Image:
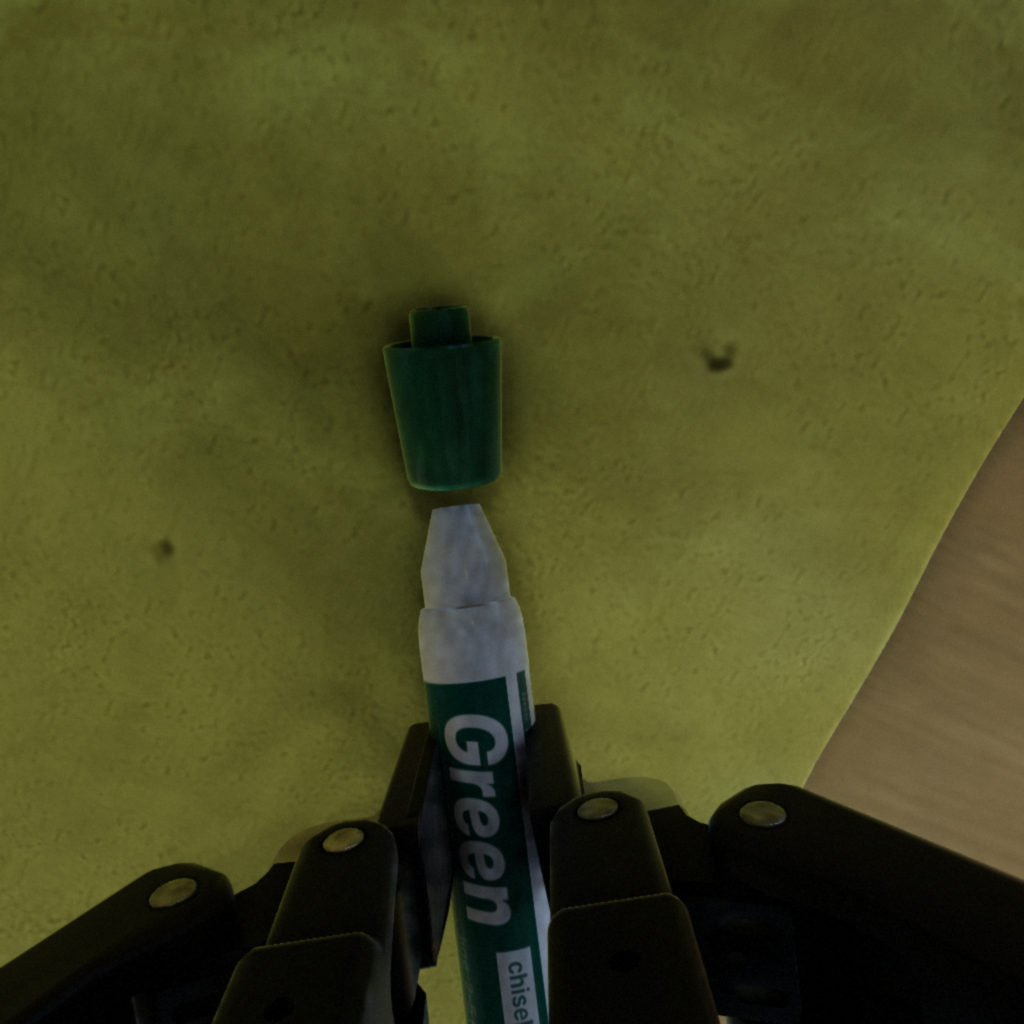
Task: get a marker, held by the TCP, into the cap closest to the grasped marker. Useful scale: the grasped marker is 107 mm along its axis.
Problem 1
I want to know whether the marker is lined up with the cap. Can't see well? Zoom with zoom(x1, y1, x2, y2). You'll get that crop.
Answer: zoom(220, 430, 560, 770)
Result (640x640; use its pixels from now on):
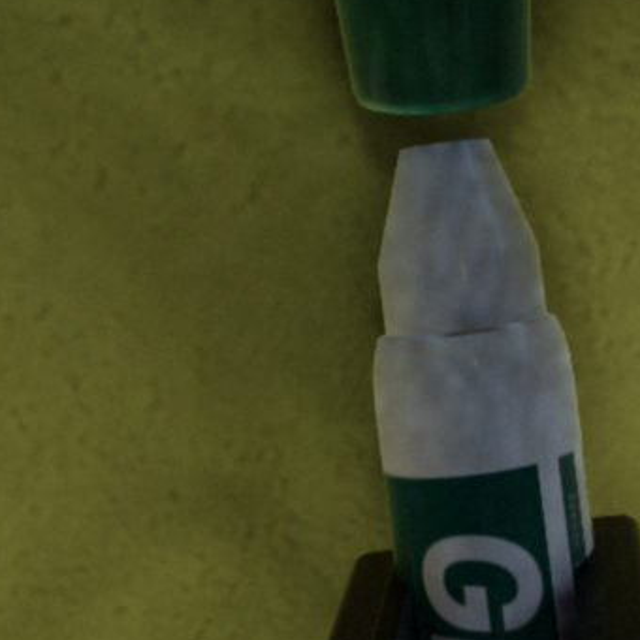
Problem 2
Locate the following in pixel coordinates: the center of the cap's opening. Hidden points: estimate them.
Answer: [442, 89]
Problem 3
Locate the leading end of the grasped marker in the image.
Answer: [444, 144]
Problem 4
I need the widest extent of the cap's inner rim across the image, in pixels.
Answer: 162 px
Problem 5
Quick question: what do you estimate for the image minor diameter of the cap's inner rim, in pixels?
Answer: 42 px
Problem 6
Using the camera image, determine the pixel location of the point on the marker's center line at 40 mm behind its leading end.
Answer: [499, 590]
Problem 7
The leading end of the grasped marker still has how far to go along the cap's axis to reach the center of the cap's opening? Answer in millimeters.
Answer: 4.2 mm
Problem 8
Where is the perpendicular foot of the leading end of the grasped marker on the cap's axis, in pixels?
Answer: [447, 134]
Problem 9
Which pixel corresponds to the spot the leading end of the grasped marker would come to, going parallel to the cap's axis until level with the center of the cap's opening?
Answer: [439, 98]
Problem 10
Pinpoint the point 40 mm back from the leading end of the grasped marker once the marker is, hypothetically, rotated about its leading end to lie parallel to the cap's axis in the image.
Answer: [483, 531]
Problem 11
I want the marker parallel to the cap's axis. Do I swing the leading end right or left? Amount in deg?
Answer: Right, 1.4 degrees
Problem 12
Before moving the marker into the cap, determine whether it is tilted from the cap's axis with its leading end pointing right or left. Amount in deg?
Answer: Left, 1.4 degrees
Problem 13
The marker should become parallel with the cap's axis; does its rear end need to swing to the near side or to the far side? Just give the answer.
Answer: Far side
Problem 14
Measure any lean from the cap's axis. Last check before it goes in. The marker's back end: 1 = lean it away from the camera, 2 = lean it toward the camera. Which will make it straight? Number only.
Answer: 1
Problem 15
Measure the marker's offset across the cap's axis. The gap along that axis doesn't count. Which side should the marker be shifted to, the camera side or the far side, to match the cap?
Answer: The far side, 3.0 mm.
